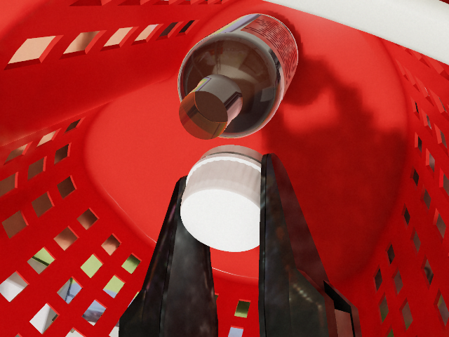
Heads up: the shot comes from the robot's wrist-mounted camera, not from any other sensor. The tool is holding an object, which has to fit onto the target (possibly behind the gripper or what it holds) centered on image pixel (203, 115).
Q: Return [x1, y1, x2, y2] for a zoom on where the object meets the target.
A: [130, 10, 360, 240]
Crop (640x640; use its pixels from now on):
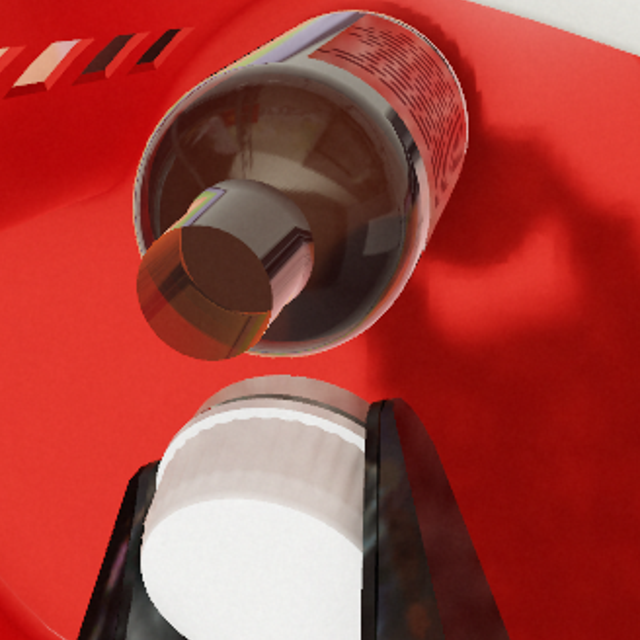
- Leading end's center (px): x=299, y=467
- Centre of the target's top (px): x=203, y=294
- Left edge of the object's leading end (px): x=185, y=454
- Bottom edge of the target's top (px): x=205, y=361
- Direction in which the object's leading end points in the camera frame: [0.23, -0.64, 0.73]
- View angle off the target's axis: 27°

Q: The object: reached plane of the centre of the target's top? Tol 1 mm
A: No
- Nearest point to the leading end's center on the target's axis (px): x=147, y=357
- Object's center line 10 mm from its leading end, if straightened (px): x=271, y=523
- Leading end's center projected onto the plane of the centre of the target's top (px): x=337, y=391

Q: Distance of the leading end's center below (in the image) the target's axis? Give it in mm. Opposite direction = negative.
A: 9.1

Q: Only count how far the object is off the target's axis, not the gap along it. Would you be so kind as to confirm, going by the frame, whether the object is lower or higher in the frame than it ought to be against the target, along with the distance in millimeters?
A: Lower, 9.1 mm

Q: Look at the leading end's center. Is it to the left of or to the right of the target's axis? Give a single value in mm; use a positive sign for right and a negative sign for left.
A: 14.0

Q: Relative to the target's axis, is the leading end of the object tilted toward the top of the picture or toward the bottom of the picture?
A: Up

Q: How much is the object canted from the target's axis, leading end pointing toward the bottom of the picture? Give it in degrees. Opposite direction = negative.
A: -14
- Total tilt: 14°
